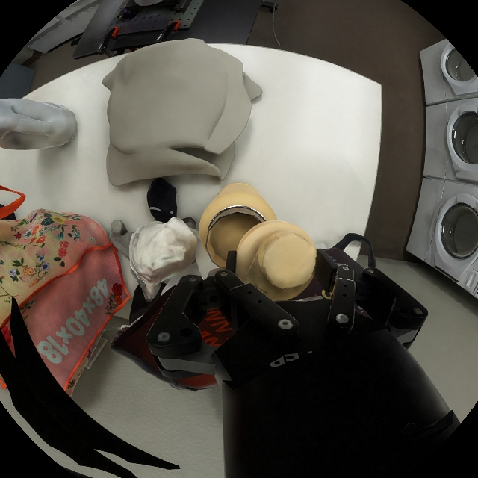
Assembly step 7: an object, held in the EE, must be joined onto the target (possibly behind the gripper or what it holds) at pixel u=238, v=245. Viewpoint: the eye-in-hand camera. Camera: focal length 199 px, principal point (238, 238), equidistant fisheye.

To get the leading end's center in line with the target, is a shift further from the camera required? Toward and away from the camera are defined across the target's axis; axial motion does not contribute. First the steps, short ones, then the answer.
Leading end at (273, 258), target at (238, 245)
Gap along the axis ≈ 11.2 mm
Pushed straight on, it lands at (271, 253)
Its miss has a component of 14.8 px further from the camera
Scale that way ≈ 0.98 px/mm
Offset = 14.8 / 0.98 = 15.1 mm
Answer: no

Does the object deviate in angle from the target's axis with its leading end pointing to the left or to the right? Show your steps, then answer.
Leading end at (273, 258)
30 mm back along its center line: (280, 269)
If it were straight, that would be at (279, 274)
The difference has a component of 2.0 px to the right
At about 1.29 px/mm, that's 2.0 / 1.29 = 1.6 mm
Its tail end leans asin(1.6 / 30) = 3° that way, so its leading end points to the left
Answer: left

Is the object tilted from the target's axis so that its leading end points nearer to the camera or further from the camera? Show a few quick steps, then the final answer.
Leading end at (273, 258)
30 mm back along its center line: (280, 269)
If it were straight, that would be at (279, 274)
The difference has a component of 4.9 px nearer to the camera
At about 1.12 px/mm, that's 4.9 / 1.12 = 4.4 mm
Its tail end leans asin(4.4 / 30) = 8° that way, so its leading end points further from the camera
Answer: further

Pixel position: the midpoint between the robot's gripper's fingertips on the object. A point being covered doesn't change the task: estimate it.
(275, 257)

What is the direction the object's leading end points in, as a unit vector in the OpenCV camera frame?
[-0.02, -0.18, 0.98]

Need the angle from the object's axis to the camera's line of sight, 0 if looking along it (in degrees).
19

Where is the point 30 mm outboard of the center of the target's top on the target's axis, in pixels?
(238, 258)

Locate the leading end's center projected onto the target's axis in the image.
(238, 249)
